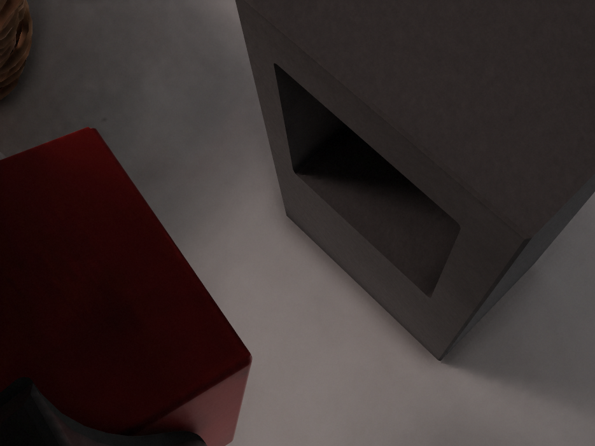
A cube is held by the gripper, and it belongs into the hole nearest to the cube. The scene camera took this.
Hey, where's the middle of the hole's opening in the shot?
(360, 193)

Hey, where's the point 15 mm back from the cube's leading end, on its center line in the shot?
(97, 338)

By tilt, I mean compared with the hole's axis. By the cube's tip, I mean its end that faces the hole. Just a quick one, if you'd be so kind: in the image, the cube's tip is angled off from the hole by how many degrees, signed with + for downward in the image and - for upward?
+13°

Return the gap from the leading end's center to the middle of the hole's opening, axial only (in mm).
47 mm

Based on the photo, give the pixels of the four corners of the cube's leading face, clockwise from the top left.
(93, 121), (256, 357), (235, 439), (119, 260)

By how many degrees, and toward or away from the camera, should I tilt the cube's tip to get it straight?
12 degrees, toward the camera.

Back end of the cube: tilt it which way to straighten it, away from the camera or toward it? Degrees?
Away from the camera, 12°

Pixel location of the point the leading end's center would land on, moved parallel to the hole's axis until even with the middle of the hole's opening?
(348, 139)

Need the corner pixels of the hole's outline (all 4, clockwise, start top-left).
(273, 61), (462, 225), (430, 298), (293, 172)

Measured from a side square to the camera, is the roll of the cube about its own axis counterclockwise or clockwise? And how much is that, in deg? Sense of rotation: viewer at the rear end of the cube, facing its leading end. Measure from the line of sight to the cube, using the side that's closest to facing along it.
Counterclockwise, 22°

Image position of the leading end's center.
(172, 297)

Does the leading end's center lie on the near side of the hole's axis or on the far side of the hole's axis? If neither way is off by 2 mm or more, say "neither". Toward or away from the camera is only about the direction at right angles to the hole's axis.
Near side

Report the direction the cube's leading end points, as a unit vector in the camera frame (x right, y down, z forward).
[0.79, -0.45, 0.42]
